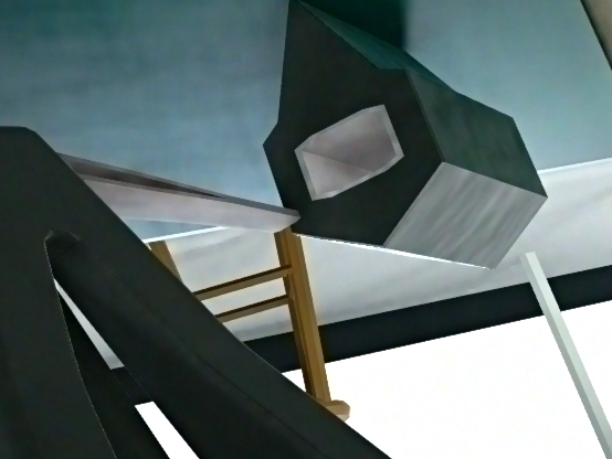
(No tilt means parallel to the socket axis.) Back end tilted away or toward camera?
away

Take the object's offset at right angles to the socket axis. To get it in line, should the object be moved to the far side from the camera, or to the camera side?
To the camera side, 7.0 mm.

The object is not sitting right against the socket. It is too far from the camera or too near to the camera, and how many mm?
Too far from the camera, by 7.0 mm.

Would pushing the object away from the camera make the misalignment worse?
Yes

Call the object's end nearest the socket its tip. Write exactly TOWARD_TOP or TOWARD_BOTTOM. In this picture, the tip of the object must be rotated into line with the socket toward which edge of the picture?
TOWARD_BOTTOM

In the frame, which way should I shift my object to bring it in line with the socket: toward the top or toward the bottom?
top

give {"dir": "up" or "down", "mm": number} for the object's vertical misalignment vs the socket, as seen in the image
{"dir": "down", "mm": 11.9}

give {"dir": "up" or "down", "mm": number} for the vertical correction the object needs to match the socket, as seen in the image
{"dir": "up", "mm": 11.9}
